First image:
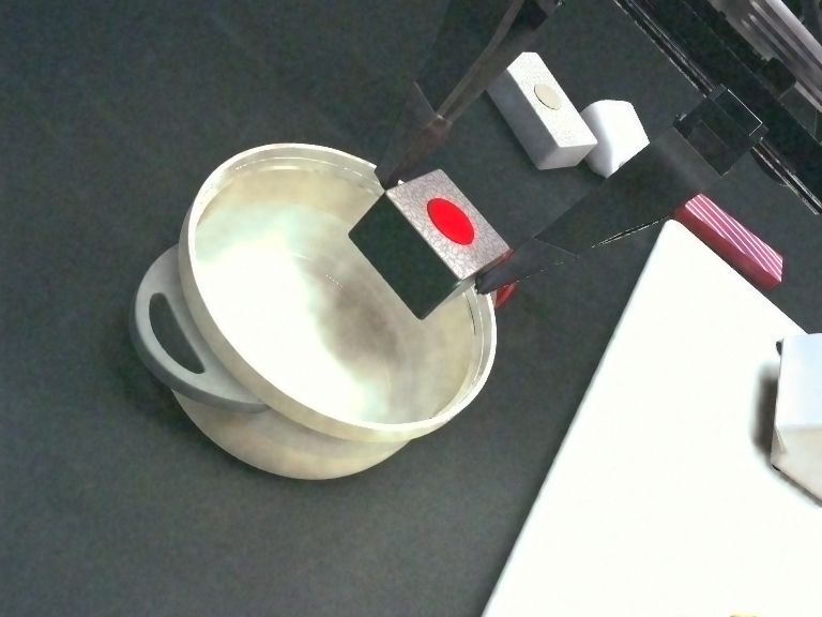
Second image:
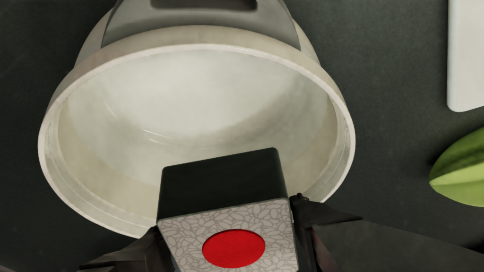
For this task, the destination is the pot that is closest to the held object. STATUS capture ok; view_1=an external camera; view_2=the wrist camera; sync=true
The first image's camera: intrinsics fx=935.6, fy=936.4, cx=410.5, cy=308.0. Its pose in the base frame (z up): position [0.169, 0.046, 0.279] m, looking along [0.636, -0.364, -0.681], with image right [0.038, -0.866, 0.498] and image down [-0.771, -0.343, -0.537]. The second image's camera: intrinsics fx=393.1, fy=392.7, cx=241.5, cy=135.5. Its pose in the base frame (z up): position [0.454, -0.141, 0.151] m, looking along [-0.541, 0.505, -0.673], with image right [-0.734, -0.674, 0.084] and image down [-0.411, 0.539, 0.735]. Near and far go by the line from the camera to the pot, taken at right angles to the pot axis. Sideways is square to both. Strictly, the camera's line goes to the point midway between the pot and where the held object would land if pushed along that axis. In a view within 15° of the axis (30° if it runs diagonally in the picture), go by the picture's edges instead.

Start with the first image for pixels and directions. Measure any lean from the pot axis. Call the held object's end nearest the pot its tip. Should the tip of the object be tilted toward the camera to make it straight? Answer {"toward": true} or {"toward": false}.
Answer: {"toward": false}
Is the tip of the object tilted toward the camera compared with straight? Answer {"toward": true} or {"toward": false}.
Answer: {"toward": true}
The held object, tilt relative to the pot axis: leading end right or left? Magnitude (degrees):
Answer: 3° left
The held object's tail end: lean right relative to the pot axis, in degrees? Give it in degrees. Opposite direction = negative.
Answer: 3
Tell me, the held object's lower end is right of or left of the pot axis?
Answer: Right
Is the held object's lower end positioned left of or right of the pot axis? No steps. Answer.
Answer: Right
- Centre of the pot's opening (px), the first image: (354, 275)
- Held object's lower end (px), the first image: (410, 263)
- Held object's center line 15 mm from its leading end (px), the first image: (437, 235)
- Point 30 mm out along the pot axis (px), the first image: (397, 221)
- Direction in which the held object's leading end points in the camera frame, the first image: [-0.59, 0.57, 0.57]
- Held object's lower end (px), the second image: (229, 193)
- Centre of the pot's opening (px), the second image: (203, 172)
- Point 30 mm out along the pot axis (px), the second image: (205, 245)
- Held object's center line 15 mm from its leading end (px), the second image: (232, 229)
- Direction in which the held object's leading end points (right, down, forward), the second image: [-0.08, -0.63, 0.77]
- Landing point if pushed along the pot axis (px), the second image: (226, 156)
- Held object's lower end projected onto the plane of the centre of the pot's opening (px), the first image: (386, 290)
